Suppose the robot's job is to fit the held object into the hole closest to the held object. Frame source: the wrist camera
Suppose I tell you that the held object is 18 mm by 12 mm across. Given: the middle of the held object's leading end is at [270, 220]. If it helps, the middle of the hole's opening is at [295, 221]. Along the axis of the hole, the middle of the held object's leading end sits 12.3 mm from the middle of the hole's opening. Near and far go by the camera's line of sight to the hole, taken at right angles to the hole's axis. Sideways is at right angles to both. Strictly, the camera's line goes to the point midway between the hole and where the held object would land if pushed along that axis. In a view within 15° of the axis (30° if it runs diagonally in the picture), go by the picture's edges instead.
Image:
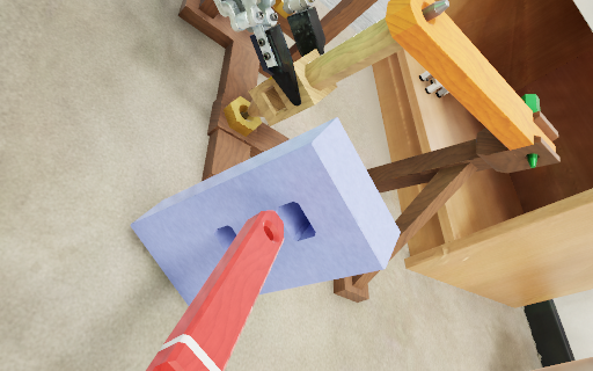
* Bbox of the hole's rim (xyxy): [273, 200, 317, 242]
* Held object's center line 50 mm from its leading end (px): [238, 277]
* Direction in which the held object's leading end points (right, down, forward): [0.20, -0.37, 0.91]
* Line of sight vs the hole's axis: 43 degrees
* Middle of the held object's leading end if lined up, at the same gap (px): [285, 234]
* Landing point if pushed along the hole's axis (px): [281, 208]
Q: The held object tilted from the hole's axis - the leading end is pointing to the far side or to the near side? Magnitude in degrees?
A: Far side, 14 degrees
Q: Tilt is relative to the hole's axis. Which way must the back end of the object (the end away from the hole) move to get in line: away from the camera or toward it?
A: Away from the camera
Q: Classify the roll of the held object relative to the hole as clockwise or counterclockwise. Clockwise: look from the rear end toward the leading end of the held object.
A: Counterclockwise
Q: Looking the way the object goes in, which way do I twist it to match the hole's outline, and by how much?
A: Clockwise, 6°
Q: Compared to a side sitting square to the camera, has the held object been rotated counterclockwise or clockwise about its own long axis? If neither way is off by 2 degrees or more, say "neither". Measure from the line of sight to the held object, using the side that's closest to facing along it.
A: Clockwise
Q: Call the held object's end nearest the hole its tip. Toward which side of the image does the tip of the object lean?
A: Left
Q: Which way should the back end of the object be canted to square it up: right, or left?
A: It should be canted left.
